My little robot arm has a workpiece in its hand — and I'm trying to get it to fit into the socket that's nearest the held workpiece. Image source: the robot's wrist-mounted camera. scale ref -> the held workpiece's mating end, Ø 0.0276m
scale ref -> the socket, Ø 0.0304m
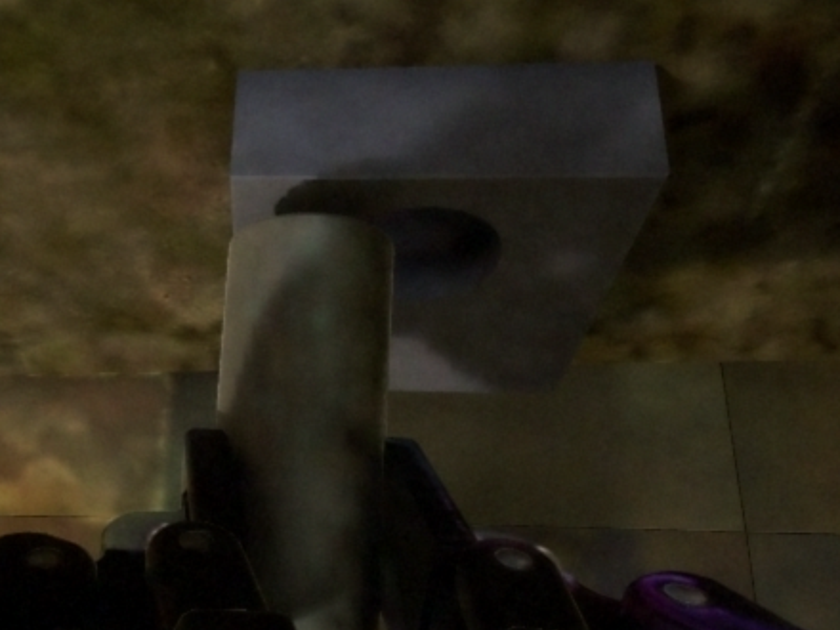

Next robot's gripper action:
Swing the workpiece's rear end 2.1 degrees right and 11.5 degrees toward the camera, pivoting on its leading end. Shift the workpiece 18.5 mm right and 21.1 mm away from the camera. Then guide it straight in.
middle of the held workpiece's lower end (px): (310, 246)
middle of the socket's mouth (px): (416, 257)
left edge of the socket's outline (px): (334, 260)
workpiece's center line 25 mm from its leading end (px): (302, 387)
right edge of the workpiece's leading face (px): (394, 246)
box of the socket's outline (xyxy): [334, 206, 502, 300]
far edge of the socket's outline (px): (413, 301)
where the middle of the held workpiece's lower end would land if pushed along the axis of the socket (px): (312, 190)
